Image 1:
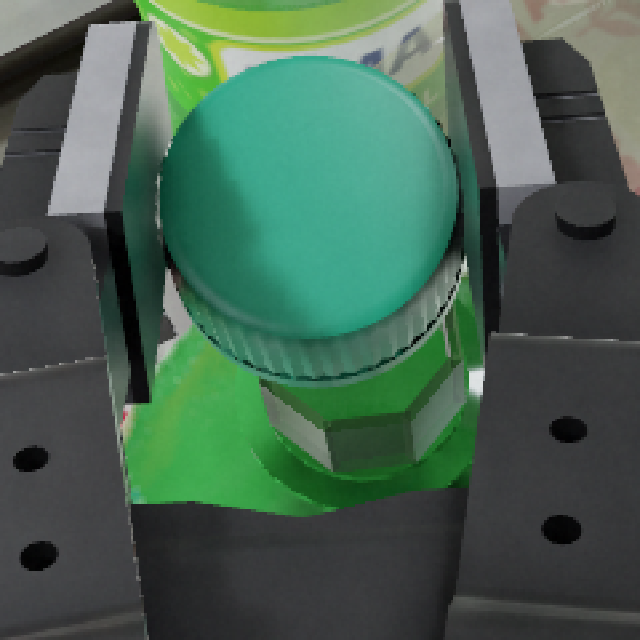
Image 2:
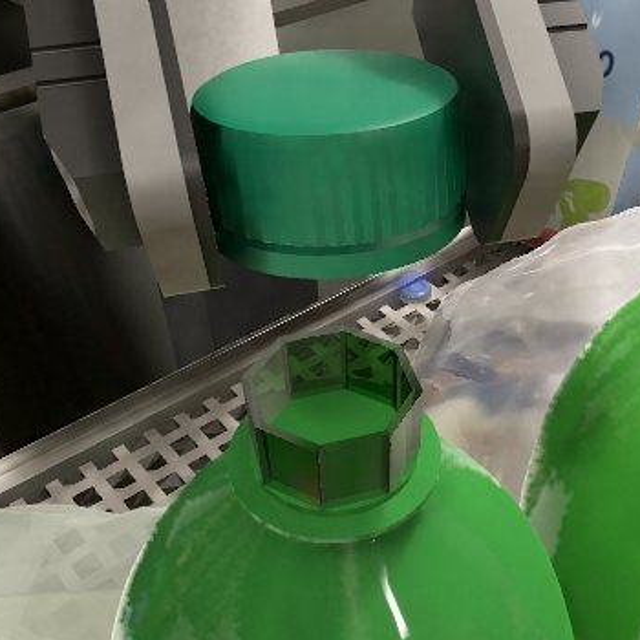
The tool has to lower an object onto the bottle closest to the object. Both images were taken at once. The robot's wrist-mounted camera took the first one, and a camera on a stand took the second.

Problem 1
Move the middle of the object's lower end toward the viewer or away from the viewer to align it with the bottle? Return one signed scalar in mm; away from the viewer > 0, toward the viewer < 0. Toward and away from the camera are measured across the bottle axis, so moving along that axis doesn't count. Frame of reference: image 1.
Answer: 1.8

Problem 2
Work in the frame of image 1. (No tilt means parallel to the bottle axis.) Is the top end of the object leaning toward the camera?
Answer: Yes

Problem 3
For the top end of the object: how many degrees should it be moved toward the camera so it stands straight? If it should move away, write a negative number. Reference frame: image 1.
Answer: -9.9°
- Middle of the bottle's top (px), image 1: (355, 331)
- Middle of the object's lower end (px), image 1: (316, 242)
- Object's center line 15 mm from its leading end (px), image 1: (307, 194)
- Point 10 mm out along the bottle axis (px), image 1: (348, 293)
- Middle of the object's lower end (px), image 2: (338, 217)
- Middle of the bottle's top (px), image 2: (332, 384)
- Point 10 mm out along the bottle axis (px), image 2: (329, 332)
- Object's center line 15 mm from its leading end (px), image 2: (327, 95)
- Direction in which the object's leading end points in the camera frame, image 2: [0.02, 0.80, 0.60]
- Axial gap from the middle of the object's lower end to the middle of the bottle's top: 26.6 mm
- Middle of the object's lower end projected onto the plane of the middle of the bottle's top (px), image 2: (344, 372)
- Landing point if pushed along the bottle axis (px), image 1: (337, 348)
